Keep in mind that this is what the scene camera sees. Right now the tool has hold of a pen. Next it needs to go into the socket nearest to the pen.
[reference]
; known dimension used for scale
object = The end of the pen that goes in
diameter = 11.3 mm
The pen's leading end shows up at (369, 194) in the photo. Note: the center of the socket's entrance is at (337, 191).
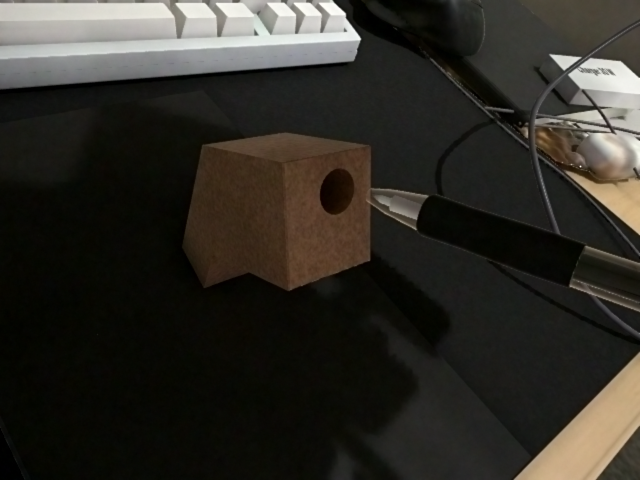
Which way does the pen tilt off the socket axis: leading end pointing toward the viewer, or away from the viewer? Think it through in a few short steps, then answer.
If it were straight, the pen would be seen about 48° from end-on
It's seen about 65° from end-on
Its back end leans 65 - 48 = 17° away from the viewer, so its leading end points toward the viewer
Answer: Toward
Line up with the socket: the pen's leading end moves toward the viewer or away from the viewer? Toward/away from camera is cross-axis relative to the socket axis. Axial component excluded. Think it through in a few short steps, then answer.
Leading end at (369, 194), socket at (337, 191)
Gap along the axis ≈ 11.3 mm
Pushed straight in, it lands at (340, 187)
Its miss has a component of 2.1 px away from the viewer
Scale that way ≈ 2.47 px/mm
Offset = 2.1 / 2.47 = 0.9 mm
Answer: Toward
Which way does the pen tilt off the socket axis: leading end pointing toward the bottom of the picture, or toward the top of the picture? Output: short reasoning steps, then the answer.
Leading end at (369, 194)
50 mm back along its center line: (555, 258)
If it were straight, that would be at (541, 236)
The difference has a component of 18.7 px toward the bottom of the picture
At about 4.56 px/mm, that's 18.7 / 4.56 = 4.1 mm
Its back end leans asin(4.1 / 50) = 5° that way, so its leading end points toward the top of the picture
Answer: Up
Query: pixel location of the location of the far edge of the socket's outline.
(353, 195)
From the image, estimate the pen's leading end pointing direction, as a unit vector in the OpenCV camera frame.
[-0.82, -0.33, 0.47]
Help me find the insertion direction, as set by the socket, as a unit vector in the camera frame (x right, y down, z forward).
[-0.66, -0.23, 0.71]
